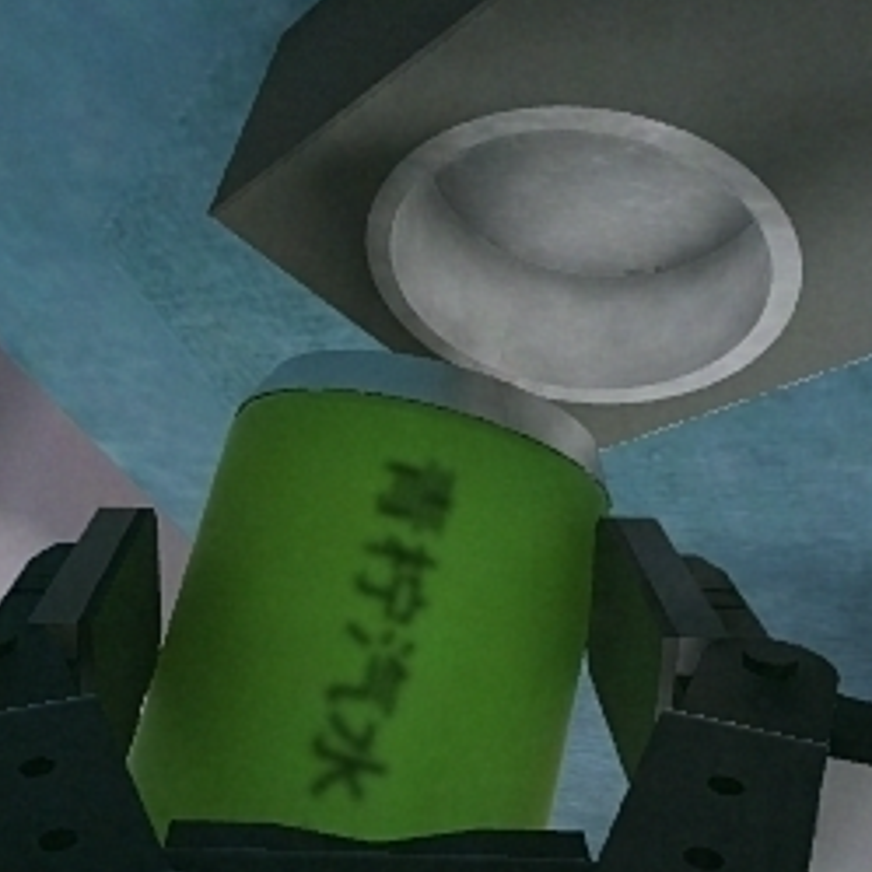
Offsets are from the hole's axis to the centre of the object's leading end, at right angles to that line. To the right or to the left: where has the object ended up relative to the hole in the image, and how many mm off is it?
To the left, 15.9 mm
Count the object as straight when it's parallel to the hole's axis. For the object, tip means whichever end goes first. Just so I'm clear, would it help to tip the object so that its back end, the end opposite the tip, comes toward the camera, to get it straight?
Yes
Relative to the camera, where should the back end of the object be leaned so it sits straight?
Toward the camera
